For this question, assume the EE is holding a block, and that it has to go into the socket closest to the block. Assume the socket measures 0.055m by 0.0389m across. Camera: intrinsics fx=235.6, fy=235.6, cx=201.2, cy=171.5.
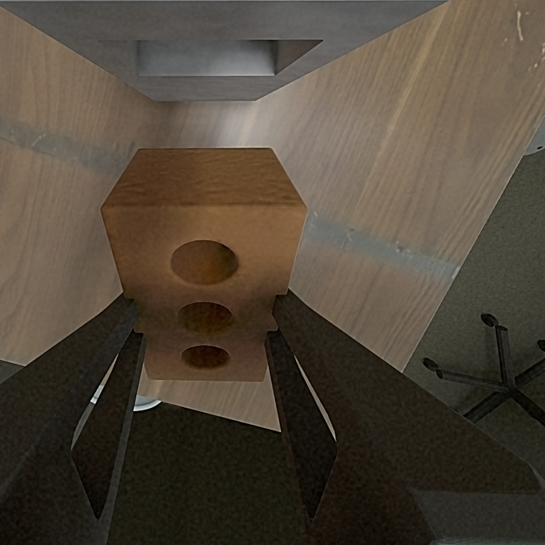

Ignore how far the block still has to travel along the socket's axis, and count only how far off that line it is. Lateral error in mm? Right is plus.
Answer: -2 mm

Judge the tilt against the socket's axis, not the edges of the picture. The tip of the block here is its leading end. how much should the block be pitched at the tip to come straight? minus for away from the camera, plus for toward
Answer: -19°

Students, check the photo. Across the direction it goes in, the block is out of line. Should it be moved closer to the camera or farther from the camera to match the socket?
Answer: Farther

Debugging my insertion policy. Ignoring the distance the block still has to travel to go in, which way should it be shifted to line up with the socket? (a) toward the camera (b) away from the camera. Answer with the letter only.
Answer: b
